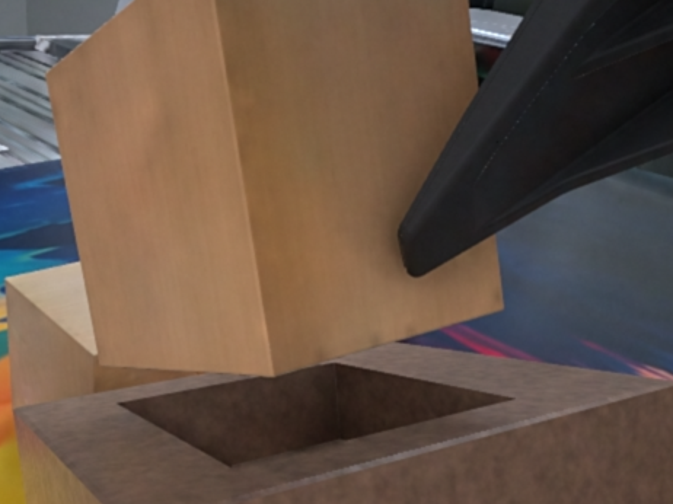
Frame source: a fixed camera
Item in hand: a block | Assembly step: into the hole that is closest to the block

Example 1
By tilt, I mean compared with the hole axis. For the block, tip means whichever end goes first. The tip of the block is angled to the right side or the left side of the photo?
It is angled to the right side.

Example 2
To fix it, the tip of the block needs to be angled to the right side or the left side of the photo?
It needs to be angled to the left side.

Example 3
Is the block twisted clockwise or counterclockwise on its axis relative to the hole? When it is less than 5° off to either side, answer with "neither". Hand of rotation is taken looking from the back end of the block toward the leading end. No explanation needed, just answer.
Counterclockwise

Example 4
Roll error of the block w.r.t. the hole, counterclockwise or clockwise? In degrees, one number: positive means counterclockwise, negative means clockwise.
10.0

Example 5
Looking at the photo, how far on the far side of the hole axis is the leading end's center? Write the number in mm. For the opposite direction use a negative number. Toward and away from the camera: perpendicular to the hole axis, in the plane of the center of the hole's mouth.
0

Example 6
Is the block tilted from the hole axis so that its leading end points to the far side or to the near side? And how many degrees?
Near side, 1.3°

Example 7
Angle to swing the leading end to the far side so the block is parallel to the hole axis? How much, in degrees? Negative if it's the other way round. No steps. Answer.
1.3

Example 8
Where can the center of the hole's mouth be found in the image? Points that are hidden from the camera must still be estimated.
(297, 401)

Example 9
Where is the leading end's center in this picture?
(291, 340)

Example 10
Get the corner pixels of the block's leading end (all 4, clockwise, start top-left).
(99, 367), (302, 318), (505, 310), (273, 378)

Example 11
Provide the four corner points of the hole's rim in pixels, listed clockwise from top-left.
(115, 403), (334, 362), (517, 398), (232, 468)

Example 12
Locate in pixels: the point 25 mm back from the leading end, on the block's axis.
(272, 213)

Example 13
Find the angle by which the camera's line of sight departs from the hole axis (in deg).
76.8°

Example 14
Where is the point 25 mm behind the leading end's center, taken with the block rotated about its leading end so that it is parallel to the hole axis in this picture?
(281, 211)

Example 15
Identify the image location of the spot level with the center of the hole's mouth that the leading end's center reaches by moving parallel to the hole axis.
(296, 401)
